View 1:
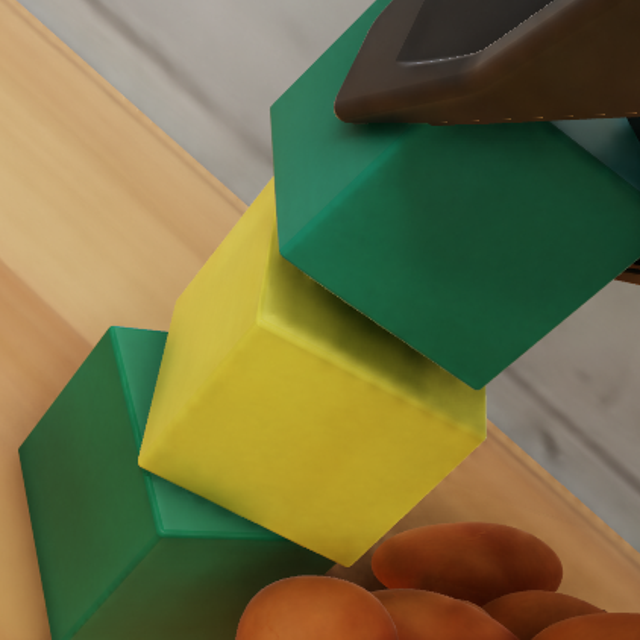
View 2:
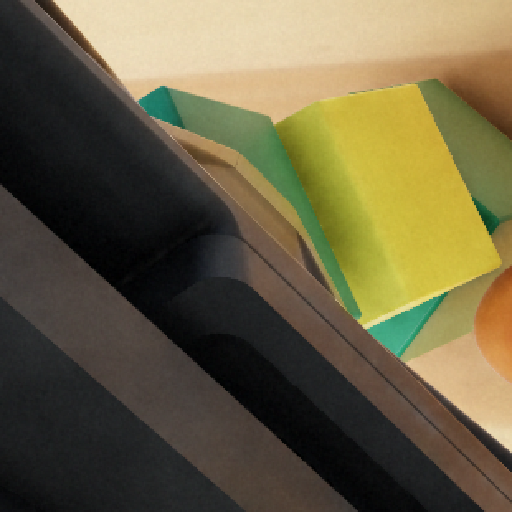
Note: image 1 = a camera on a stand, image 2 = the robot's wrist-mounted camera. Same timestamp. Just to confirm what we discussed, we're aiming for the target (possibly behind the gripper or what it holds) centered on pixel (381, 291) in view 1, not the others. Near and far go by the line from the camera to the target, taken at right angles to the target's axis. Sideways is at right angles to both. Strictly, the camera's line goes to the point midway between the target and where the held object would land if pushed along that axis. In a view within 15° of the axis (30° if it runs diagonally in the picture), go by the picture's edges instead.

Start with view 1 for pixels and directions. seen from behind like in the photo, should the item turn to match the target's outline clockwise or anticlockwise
clockwise

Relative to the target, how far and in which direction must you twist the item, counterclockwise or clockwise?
Twist it 4° clockwise.

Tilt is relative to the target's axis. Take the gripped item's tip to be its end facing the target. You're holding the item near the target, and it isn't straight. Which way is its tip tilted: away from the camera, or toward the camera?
toward

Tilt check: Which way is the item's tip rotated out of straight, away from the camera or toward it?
The tip is rotated 12° toward the camera.

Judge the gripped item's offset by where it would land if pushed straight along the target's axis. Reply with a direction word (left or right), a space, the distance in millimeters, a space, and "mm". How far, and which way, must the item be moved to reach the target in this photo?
right 4.8 mm

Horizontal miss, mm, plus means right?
-4.8 mm

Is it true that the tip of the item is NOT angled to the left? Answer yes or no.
no

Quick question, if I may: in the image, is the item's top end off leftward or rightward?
It is off 6° rightward.
